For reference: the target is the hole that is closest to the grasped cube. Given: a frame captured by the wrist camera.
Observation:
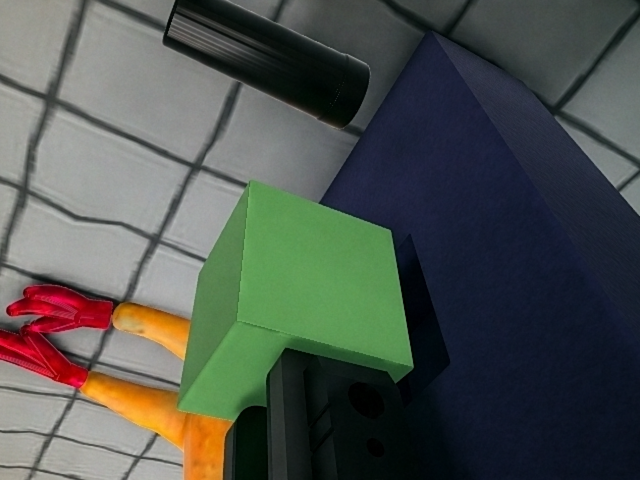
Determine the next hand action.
Turn the grasped cube 7 degrees counterclockwise, as seen from its rear end. Then slide it straight in.
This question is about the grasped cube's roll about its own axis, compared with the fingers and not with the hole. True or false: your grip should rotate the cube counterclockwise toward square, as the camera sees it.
True
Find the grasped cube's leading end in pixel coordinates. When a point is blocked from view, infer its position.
[360, 333]
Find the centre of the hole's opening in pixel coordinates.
[382, 341]
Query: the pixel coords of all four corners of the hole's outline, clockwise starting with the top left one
[410, 232], [450, 363], [352, 458], [336, 326]
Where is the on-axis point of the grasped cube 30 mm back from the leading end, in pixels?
[238, 299]
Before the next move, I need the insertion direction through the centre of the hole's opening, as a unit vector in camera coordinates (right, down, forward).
[0.88, 0.32, 0.34]
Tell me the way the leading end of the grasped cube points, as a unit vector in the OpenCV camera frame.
[0.89, 0.30, 0.35]
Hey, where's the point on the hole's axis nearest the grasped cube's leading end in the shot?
[362, 334]
